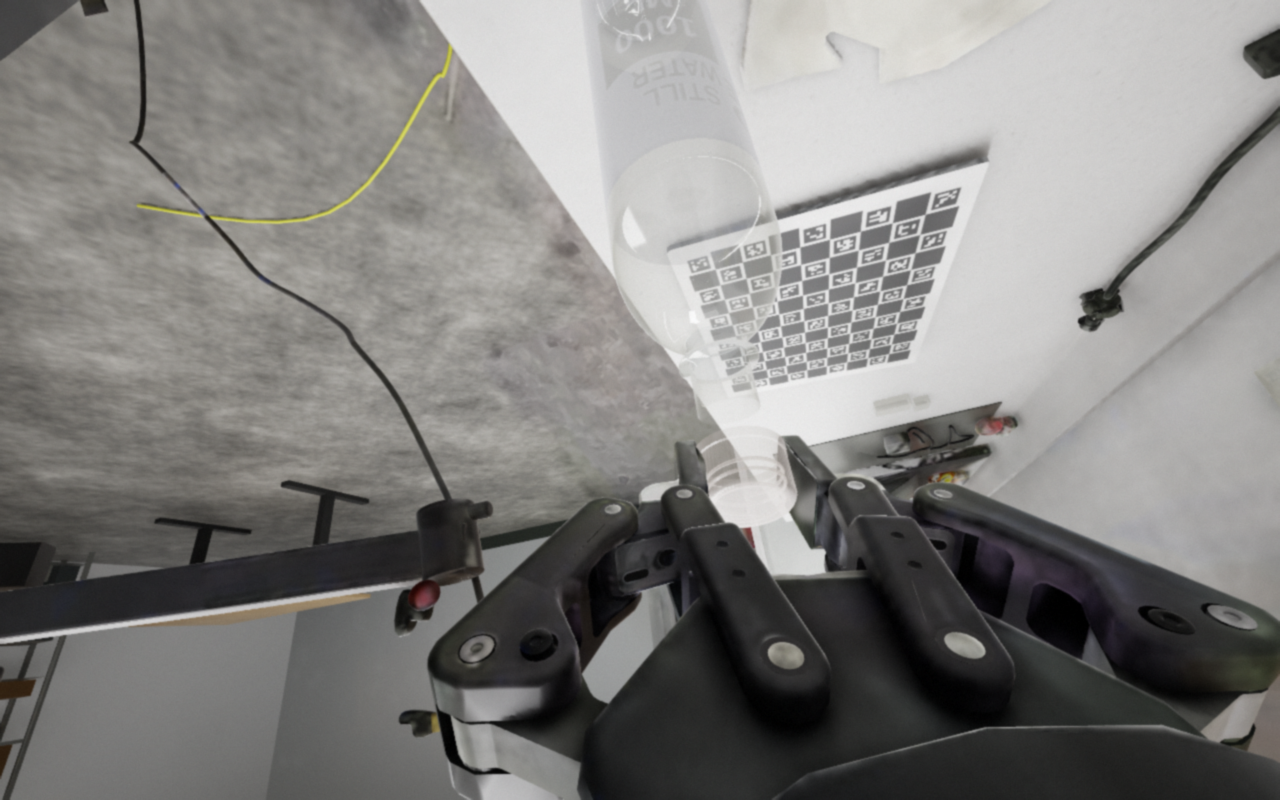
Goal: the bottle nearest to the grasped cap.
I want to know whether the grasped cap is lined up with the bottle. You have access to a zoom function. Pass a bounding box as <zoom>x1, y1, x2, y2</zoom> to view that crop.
<zoom>600, 320, 870, 590</zoom>
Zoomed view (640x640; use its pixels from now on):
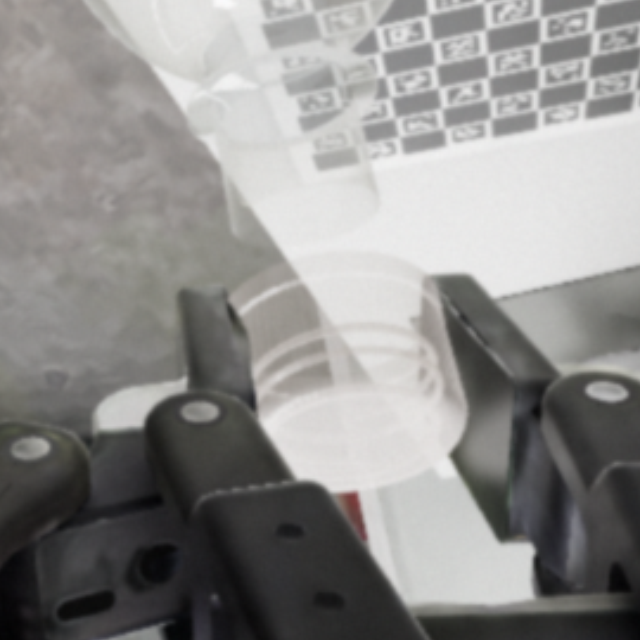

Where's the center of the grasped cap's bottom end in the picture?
(327, 318)

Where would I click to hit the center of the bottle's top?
(283, 113)

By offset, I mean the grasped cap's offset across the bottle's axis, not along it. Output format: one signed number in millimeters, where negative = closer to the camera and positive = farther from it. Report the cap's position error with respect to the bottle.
-10.8

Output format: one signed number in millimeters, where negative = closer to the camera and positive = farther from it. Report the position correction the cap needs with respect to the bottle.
10.8

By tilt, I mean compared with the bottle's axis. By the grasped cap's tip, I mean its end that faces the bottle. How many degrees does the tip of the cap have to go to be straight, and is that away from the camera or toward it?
16.1°, toward the camera

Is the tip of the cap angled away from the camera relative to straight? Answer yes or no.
yes

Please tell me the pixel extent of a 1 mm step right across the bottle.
6.2

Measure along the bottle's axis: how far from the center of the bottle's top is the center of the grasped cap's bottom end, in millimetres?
38.9 mm

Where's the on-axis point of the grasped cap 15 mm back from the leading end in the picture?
(346, 412)

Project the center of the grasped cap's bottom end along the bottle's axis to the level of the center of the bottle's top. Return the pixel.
(276, 82)

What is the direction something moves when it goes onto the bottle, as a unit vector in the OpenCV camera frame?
[-0.12, -0.89, 0.43]

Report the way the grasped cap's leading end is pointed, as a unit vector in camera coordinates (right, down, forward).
[-0.03, -0.75, 0.66]

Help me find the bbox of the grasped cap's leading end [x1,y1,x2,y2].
[217, 250, 439, 377]
